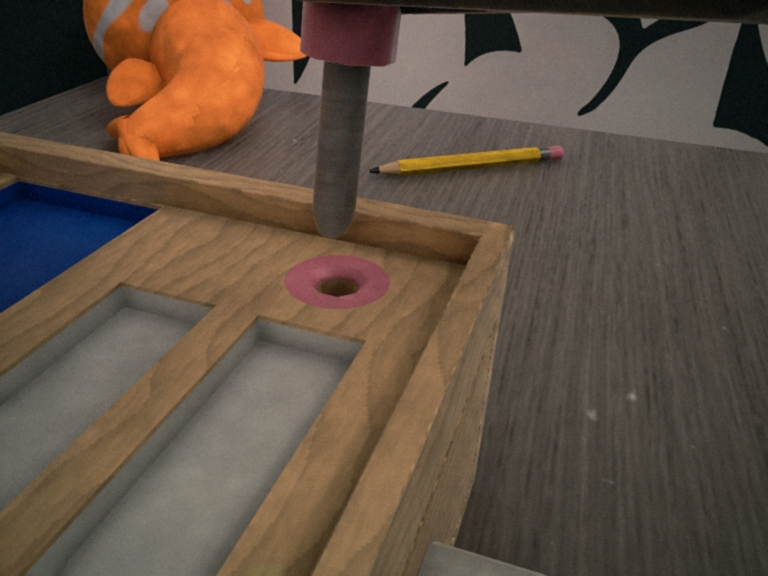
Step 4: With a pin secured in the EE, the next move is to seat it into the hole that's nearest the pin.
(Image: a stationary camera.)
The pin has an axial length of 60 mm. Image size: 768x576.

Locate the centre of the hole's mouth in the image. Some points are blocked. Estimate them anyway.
(337, 280)
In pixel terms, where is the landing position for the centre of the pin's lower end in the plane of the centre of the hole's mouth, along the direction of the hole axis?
(331, 298)
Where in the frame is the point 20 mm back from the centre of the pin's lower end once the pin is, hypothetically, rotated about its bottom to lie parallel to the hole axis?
(332, 130)
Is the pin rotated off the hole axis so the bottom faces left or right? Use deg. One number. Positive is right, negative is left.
-4
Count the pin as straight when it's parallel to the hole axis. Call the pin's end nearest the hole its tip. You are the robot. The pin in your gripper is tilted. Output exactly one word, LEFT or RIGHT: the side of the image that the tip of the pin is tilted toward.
LEFT
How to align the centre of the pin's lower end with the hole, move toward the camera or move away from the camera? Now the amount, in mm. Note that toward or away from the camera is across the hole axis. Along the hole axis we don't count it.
7.3 mm away
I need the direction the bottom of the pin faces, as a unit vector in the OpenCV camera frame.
[-0.12, 0.89, 0.43]
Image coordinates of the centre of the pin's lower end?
(331, 233)
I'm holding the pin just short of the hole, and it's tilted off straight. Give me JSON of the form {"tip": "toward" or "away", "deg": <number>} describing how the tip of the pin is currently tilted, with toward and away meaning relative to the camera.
{"tip": "toward", "deg": 5}
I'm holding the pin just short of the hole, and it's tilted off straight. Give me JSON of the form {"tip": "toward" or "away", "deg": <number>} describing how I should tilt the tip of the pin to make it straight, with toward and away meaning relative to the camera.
{"tip": "away", "deg": 5}
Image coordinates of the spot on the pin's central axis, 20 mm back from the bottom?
(341, 128)
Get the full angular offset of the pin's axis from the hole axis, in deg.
7
